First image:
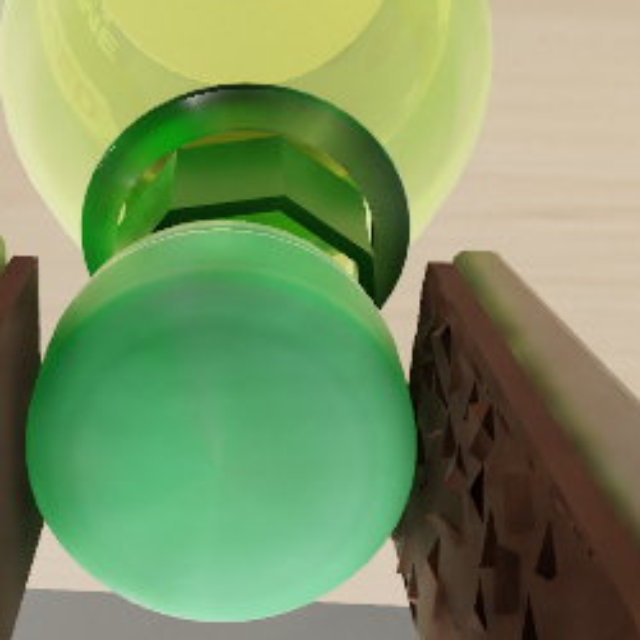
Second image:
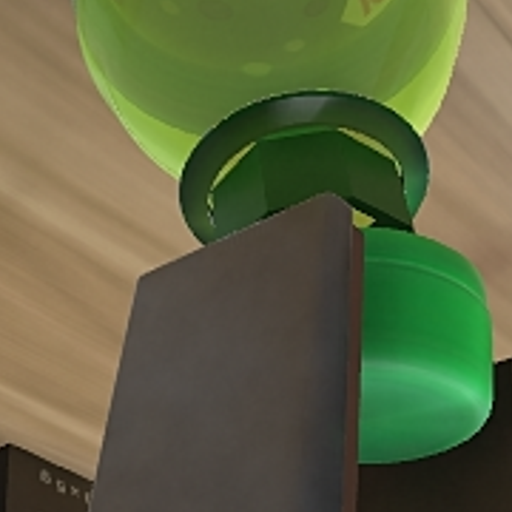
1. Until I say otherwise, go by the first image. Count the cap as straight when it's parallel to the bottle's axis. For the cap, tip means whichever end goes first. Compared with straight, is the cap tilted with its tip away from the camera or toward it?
It's tilted with its tip away from the camera.

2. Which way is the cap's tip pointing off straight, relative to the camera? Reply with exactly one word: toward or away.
away

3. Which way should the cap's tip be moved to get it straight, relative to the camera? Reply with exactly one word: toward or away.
toward

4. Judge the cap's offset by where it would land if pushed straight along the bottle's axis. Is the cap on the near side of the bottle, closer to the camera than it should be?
No

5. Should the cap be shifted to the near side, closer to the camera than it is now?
Yes

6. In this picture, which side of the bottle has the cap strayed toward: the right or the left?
It has strayed toward the left.

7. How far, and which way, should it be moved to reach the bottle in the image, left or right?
2.0 mm right
